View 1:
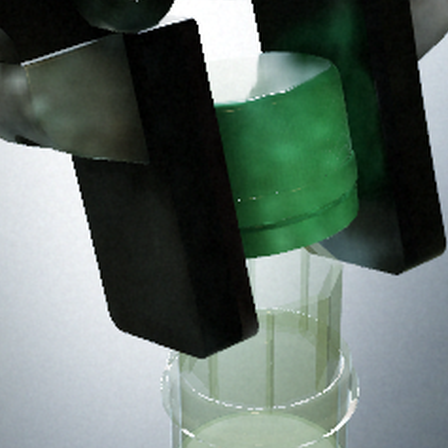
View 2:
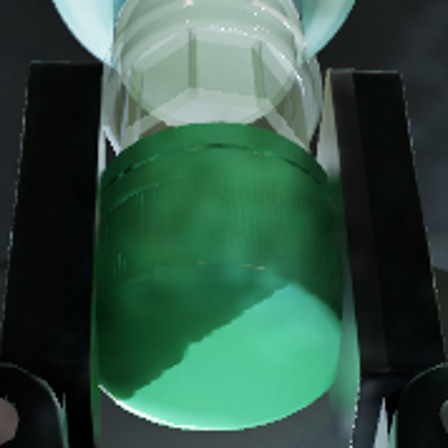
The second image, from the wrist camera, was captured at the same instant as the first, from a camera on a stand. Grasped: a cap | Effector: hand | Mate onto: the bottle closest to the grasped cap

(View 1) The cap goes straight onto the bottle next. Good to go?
Not yet. Tilt the cap's tail end 10° to the right and 11° toward the viewer, pivoting on its leading end. Then push it straight on.
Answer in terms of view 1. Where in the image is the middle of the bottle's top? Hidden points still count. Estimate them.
(260, 269)
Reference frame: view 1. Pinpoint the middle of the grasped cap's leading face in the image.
(258, 222)
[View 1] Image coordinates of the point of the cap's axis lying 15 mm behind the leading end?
(238, 105)
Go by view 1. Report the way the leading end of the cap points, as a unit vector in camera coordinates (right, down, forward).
[0.13, 0.92, 0.37]
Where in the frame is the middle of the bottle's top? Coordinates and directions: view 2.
(212, 174)
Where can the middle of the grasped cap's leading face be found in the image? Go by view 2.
(212, 211)
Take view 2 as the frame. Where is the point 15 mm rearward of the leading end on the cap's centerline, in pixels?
(216, 326)
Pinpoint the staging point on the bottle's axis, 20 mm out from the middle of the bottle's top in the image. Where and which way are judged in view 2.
(216, 282)
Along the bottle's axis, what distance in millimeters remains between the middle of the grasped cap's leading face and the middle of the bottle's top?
6 mm
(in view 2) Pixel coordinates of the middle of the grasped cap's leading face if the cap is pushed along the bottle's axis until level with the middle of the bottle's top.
(211, 179)
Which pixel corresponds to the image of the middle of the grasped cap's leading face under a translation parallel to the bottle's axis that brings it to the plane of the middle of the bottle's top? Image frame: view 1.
(258, 267)
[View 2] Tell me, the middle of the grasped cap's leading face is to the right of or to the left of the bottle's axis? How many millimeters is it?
0 mm
